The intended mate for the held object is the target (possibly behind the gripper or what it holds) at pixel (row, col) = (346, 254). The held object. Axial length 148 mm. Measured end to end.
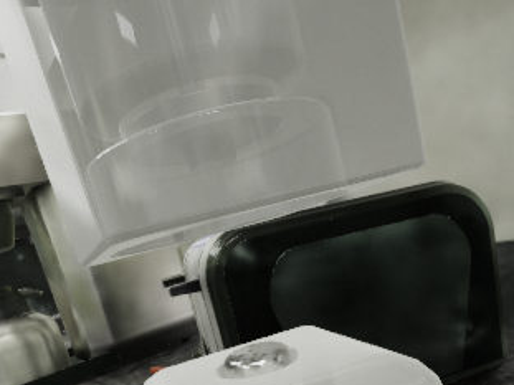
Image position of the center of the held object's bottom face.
(230, 224)
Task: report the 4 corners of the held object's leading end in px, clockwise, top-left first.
(80, 269), (108, 244), (438, 163), (280, 217)
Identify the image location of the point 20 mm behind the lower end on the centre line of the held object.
(196, 101)
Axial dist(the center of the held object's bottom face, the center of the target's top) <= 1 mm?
no
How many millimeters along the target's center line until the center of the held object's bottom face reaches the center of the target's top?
22.3 mm
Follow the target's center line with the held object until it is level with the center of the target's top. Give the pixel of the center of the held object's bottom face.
(260, 348)
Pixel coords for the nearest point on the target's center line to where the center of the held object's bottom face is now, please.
(224, 226)
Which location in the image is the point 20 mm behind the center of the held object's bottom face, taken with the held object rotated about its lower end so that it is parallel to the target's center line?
(200, 99)
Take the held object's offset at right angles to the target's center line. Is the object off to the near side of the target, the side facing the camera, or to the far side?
near
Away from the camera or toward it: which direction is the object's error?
Toward the camera.
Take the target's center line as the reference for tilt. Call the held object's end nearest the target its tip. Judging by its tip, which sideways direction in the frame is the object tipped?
Right
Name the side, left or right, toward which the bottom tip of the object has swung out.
right
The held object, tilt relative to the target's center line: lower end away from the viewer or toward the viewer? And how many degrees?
1° toward
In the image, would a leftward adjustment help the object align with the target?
Yes
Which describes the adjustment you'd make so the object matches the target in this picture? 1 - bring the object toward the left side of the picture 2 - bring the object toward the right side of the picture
1
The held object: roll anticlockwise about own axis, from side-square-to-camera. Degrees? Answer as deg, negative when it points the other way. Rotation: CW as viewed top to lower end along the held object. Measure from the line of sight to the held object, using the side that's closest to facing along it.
+23
